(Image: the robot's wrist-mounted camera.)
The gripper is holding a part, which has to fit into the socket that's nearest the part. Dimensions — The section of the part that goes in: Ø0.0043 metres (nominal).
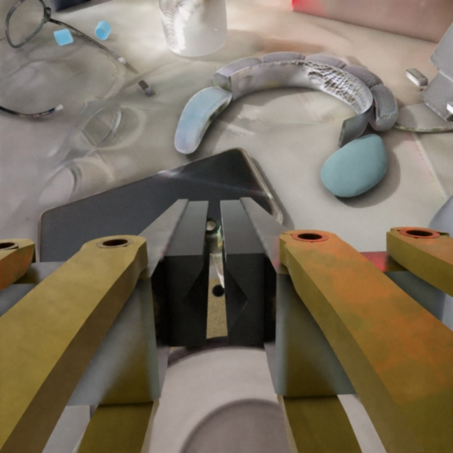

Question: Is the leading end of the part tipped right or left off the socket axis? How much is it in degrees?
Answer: Left, 1 deg
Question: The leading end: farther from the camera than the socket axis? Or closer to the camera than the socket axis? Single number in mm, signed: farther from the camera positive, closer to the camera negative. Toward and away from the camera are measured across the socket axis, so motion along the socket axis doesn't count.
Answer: -2.5
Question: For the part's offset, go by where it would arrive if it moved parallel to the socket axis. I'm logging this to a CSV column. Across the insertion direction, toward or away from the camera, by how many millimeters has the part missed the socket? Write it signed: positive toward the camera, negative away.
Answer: 2.5
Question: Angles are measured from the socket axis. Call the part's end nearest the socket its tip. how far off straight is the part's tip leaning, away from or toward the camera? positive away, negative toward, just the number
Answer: -2°
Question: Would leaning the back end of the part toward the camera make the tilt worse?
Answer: No
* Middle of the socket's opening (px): (218, 290)
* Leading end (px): (225, 285)
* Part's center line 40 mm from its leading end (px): (214, 238)
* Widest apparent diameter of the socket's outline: 12 px
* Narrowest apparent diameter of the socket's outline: 11 px
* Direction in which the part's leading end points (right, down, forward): [0.10, 0.58, 0.81]
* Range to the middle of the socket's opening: 16.8 cm
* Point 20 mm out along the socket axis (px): (212, 273)
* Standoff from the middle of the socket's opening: 9.4 mm
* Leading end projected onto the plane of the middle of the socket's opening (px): (227, 292)
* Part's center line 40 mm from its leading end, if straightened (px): (213, 242)
